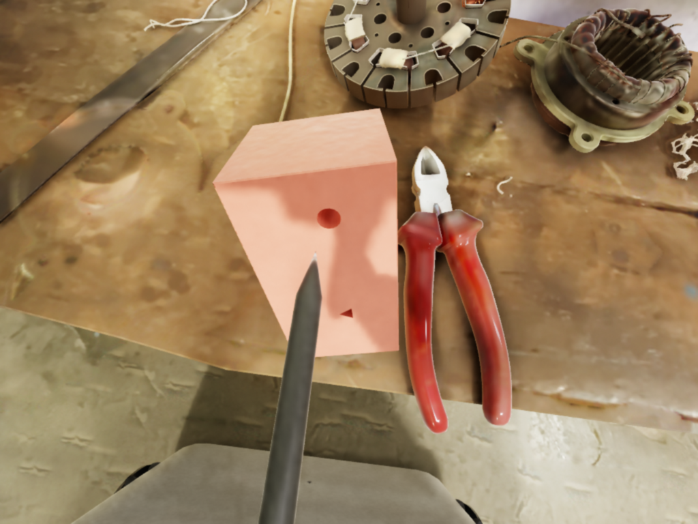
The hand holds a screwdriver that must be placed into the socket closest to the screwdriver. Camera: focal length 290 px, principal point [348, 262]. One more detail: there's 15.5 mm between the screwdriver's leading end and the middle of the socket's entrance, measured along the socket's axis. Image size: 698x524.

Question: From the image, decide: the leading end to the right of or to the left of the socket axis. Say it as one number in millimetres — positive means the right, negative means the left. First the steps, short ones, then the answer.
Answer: Leading end at [315, 250], socket at [328, 218]
Gap along the axis ≈ 15.5 mm
Pushed straight in, it lands at [319, 215]
Its miss has a component of 9.5 px to the left
Scale that way ≈ 3.53 px/mm
Offset = 9.5 / 3.53 = 2.7 mm
Answer: -2.7

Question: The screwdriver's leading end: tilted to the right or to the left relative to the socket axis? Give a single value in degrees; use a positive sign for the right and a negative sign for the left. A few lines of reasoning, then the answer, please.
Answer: Leading end at [315, 250]
30 mm back along its center line: [297, 383]
If it were straight, that would be at [303, 366]
The difference has a component of 6.3 px to the left
At about 5.53 px/mm, that's 6.3 / 5.53 = 1.1 mm
Its back end leans asin(1.1 / 30) = 2° that way, so its leading end points to the right
Answer: 2

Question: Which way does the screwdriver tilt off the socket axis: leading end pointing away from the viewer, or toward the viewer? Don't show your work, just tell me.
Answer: Toward

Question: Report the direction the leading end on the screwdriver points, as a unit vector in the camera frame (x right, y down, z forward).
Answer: [0.07, -0.89, 0.45]

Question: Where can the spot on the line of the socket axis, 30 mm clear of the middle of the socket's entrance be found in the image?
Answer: [323, 299]

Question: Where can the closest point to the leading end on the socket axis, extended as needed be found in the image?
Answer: [326, 254]
